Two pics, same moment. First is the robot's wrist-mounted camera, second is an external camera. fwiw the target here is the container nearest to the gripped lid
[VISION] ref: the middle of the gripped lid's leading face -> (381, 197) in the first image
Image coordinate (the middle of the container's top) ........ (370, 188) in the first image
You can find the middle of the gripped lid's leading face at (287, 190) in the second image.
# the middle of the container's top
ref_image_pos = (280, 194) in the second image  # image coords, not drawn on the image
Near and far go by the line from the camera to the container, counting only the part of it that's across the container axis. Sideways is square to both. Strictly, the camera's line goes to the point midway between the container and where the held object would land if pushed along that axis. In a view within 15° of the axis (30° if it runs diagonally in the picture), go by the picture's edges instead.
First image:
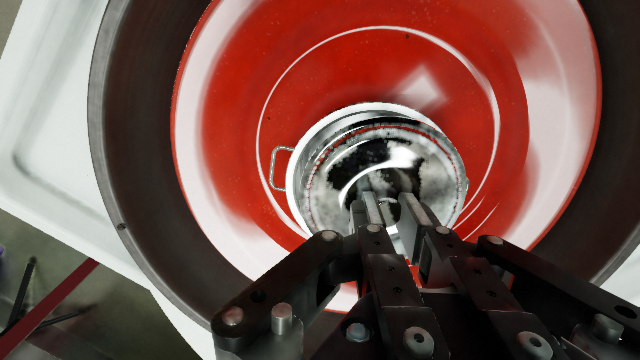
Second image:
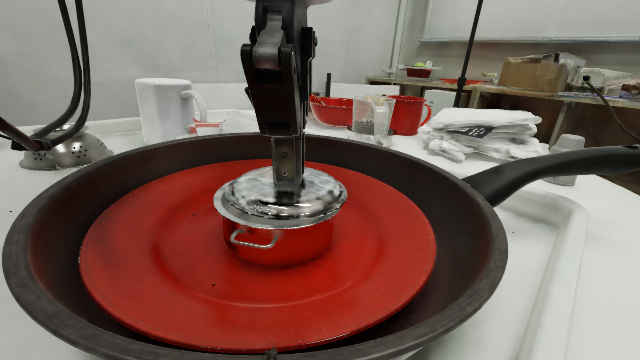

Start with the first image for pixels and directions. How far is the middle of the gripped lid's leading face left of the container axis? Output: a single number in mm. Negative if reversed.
-4.4
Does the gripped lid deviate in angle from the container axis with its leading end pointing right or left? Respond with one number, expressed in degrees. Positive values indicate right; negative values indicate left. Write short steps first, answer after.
Leading end at (381, 197)
10 mm back along its center line: (384, 206)
If it were straight, that would be at (384, 206)
The difference has a component of 0.1 px right
At about 1.82 px/mm, that's 0.1 / 1.82 = 0.1 mm
Its tail end leans asin(0.1 / 10) = 1° that way, so its leading end points left
Final answer: -1
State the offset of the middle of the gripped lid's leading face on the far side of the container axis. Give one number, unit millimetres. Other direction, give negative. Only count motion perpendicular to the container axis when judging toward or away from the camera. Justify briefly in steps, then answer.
The first image: leading end at (381, 197), container at (370, 188)
The second image: leading end at (287, 190), container at (280, 194)
Let g be the gap along the axis, d the offset away from the first image's camera, and s the offset to the right in the first image
s ≈ 4.4 mm
In the first image it looks 6.9 mm out along the axis: 0.47 g + 0.88 d - 0.02 s = 6.9
In the second image it looks 3.8 mm out along the axis: 0.9 g + 0.09 d + 0.42 s = 3.8
Solving: g = 1.5 mm, d = 7.2 mm
Final answer: 7.2
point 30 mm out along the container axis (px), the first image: (378, 215)
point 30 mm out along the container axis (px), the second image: (280, 159)
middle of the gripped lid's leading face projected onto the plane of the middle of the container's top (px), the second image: (287, 191)
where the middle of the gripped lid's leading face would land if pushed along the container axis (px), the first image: (380, 196)
